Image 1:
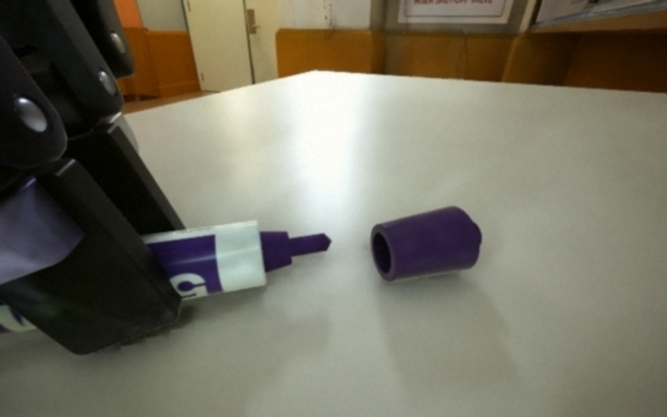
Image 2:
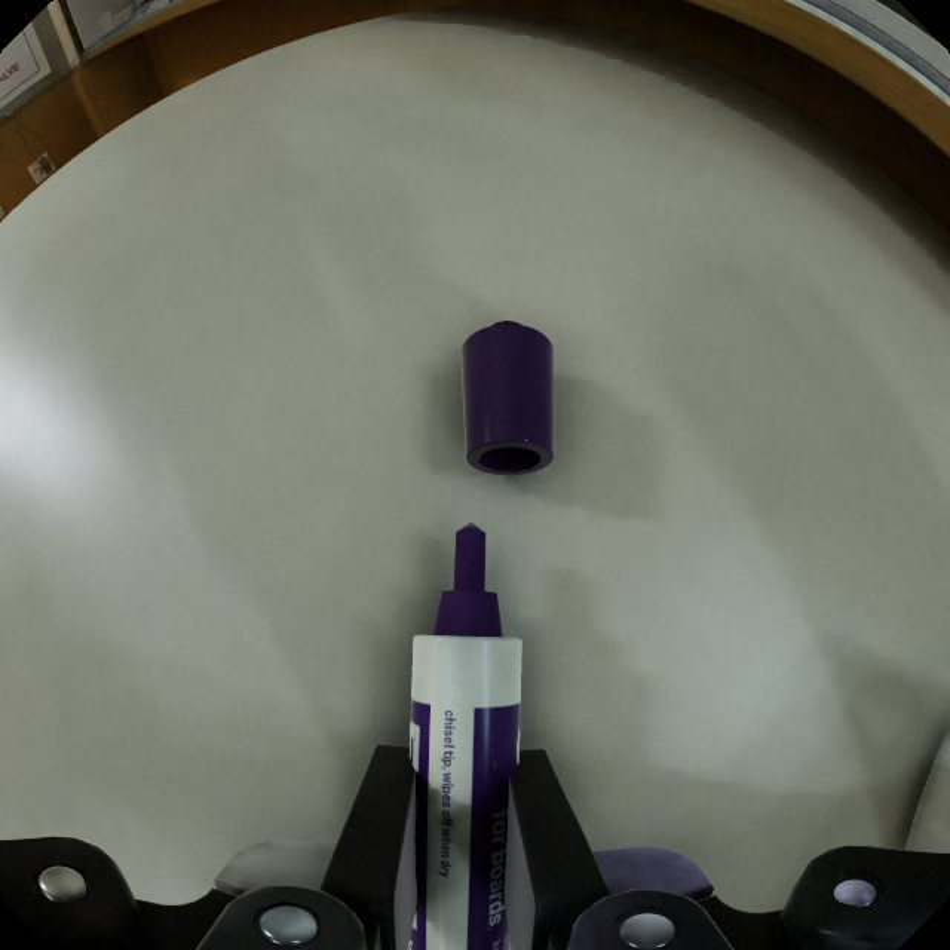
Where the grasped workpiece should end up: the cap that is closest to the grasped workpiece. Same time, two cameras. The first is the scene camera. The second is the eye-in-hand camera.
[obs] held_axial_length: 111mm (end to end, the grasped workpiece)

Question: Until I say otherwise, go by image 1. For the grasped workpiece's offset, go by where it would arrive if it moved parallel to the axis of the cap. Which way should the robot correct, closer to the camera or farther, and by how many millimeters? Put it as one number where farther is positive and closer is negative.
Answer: -4 mm

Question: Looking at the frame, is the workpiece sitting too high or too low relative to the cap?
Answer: Too high

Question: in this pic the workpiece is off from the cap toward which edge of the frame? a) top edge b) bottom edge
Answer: a
